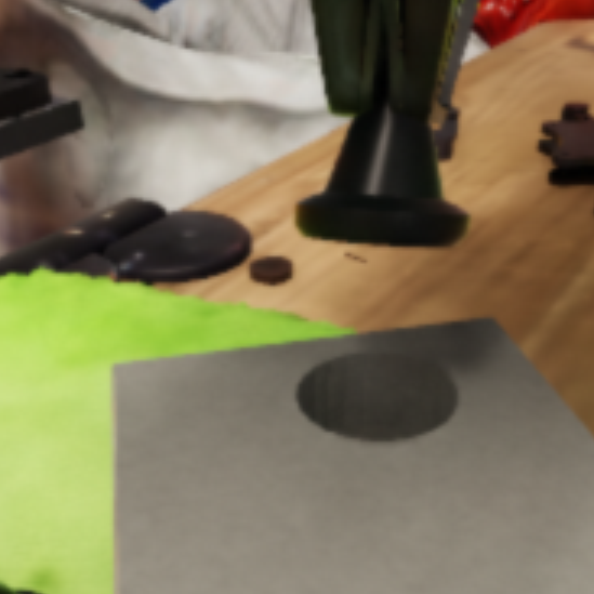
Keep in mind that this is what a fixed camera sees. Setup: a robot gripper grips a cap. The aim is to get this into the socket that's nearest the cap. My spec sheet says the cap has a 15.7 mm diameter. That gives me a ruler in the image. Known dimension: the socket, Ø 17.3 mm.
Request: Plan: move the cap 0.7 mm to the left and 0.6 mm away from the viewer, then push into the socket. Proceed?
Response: Not yet. That move goes the wrong way. Swing the cap's top 3 degrees to the left and 19 degrees toward the viewer, pivoting on its leading end. Move the cap 0.7 mm to the right and 0.6 mm away from the viewer. Then slide it straight in.
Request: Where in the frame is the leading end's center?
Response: (378, 240)
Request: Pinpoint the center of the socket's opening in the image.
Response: (376, 393)
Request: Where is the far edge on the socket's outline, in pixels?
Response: (378, 352)
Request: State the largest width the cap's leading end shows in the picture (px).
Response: 173
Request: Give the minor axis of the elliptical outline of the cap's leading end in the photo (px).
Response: 11
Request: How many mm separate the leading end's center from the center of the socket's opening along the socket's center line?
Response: 16.9 mm
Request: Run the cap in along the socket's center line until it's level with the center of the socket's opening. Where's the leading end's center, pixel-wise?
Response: (369, 396)
